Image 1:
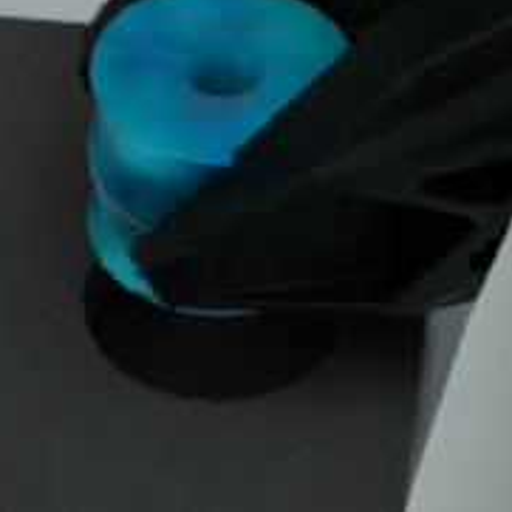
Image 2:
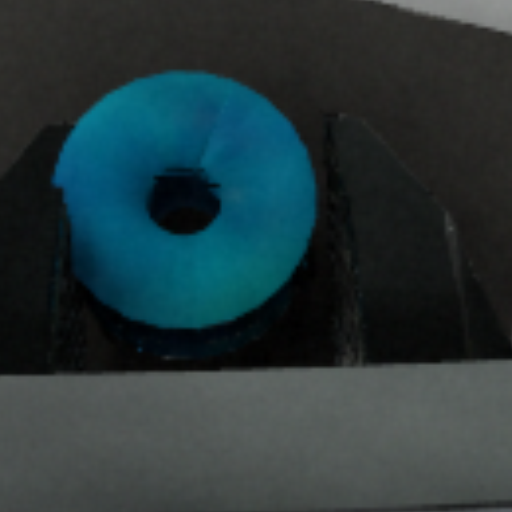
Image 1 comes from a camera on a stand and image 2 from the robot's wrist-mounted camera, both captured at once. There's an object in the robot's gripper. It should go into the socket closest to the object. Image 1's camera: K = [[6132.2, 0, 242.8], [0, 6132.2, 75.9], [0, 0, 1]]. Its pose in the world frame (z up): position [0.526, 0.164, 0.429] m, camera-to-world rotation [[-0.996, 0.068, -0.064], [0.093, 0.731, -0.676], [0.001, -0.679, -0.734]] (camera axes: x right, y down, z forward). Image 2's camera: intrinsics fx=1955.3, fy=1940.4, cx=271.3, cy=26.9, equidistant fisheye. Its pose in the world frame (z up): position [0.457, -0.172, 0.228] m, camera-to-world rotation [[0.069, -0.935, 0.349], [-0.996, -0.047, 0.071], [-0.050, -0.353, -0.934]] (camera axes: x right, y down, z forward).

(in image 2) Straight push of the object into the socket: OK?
Not yet. Tilt the object's tail end 4 degrees left and 2 degrees up in the image, pivoting on its bottom. Then push it straight in.
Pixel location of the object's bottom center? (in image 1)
[217, 222]
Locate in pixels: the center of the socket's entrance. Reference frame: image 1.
[216, 298]
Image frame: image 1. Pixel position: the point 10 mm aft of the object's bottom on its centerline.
[221, 130]
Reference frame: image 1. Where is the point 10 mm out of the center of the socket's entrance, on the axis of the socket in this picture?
[216, 215]
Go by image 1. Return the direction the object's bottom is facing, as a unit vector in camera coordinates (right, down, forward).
[-0.03, 0.73, 0.68]
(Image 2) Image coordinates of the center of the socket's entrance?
[198, 265]
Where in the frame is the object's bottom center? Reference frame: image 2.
[187, 241]
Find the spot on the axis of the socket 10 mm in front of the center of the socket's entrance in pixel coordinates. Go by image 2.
[188, 237]
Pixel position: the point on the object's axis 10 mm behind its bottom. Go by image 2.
[185, 215]
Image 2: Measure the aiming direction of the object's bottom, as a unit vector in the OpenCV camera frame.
[-0.02, 0.31, 0.95]
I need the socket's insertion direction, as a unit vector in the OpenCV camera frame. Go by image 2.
[0.05, 0.35, 0.93]
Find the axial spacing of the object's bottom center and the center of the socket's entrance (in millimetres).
9.2
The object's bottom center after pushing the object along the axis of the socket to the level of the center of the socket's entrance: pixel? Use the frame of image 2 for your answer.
[197, 266]
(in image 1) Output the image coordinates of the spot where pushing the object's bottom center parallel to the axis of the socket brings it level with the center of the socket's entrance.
[217, 299]
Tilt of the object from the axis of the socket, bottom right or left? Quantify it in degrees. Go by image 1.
2 degrees left
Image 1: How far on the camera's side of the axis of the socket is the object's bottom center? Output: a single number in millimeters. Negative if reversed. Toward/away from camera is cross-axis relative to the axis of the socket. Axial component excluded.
0.1
